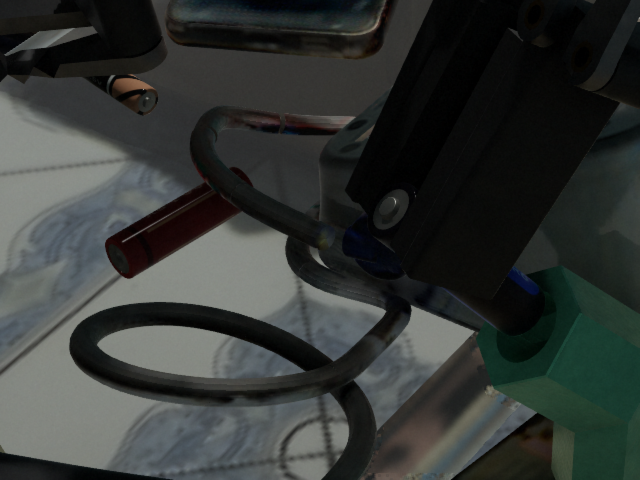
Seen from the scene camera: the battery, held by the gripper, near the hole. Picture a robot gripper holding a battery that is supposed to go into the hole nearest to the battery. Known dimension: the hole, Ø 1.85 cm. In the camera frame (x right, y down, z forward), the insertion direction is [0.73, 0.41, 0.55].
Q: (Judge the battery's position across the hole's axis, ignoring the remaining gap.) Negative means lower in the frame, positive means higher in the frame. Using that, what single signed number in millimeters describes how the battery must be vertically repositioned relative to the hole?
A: -3 mm
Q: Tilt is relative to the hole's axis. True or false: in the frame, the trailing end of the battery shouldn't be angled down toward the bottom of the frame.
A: False
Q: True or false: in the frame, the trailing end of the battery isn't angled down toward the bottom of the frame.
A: True
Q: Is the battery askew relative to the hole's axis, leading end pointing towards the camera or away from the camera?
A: Away
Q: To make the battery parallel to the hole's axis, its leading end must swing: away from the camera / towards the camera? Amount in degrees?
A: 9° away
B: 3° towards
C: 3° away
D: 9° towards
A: B
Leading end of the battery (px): (522, 310)
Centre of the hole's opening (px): (526, 325)
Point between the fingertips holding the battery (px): (422, 233)
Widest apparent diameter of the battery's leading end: 60 px
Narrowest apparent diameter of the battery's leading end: 41 px
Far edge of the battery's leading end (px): (504, 300)
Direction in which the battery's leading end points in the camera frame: [0.65, 0.48, 0.59]
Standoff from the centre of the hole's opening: 0.3 cm
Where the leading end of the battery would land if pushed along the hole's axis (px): (529, 315)
